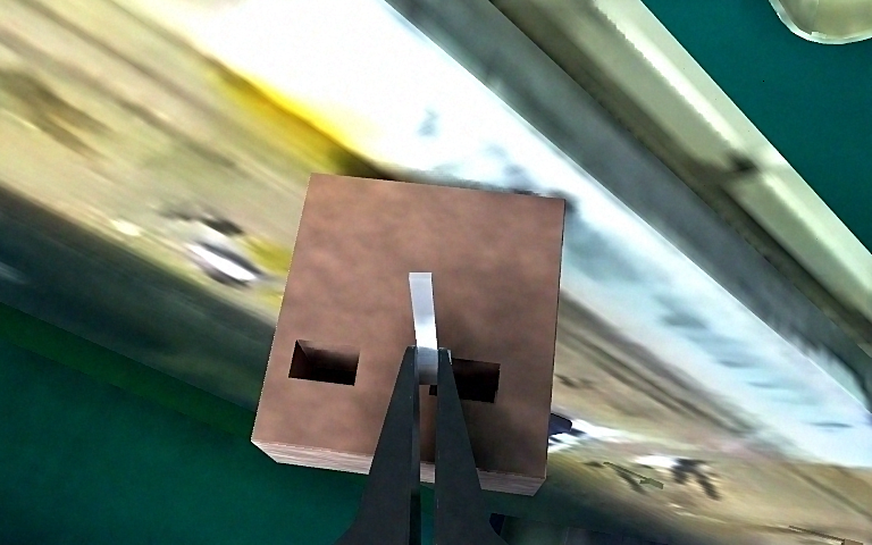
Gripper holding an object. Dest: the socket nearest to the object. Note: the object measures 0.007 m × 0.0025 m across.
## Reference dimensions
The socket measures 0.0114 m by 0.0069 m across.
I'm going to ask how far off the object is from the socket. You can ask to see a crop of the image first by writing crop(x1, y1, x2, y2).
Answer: crop(330, 290, 550, 510)
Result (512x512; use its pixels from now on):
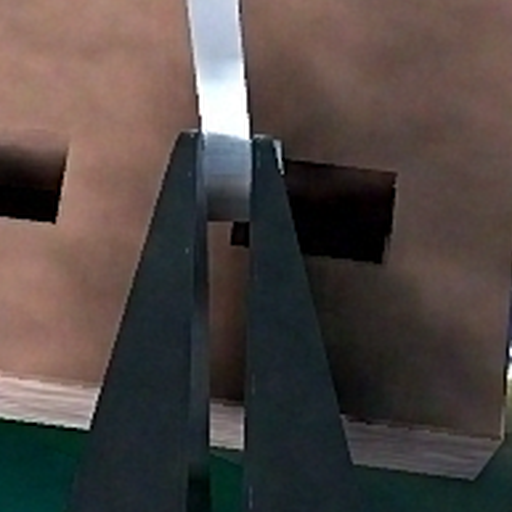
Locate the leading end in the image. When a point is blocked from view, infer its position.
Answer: (232, 206)
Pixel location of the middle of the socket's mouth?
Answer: (314, 208)
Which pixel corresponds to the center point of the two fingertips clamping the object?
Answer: (229, 113)
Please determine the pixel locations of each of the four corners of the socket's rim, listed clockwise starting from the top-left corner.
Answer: (242, 153), (397, 172), (388, 264), (229, 244)
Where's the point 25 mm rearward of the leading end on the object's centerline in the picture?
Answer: (212, 7)
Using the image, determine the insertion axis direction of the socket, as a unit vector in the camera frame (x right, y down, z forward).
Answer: [0.02, 0.40, 0.92]
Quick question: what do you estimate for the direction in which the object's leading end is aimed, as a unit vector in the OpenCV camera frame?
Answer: [0.04, 0.58, 0.81]
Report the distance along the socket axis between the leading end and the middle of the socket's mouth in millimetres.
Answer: 3 mm
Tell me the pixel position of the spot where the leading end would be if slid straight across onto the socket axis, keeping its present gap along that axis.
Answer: (315, 195)
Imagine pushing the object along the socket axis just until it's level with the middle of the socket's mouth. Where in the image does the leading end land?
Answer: (234, 218)
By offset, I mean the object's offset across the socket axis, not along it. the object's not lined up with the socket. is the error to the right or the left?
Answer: to the left
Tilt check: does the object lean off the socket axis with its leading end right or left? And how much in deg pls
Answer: Right, 1 degree
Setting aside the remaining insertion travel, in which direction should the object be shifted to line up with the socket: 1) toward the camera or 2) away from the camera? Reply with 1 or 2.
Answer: 2
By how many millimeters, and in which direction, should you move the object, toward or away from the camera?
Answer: 1 mm away from the camera
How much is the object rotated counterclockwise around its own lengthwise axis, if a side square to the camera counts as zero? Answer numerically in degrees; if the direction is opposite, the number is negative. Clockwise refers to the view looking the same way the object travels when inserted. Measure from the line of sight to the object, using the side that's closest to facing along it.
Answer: -7
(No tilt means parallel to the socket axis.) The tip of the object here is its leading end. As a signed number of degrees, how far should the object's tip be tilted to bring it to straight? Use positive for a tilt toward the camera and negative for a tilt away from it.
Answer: -12°
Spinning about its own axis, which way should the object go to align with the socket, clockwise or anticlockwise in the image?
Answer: It should go clockwise.
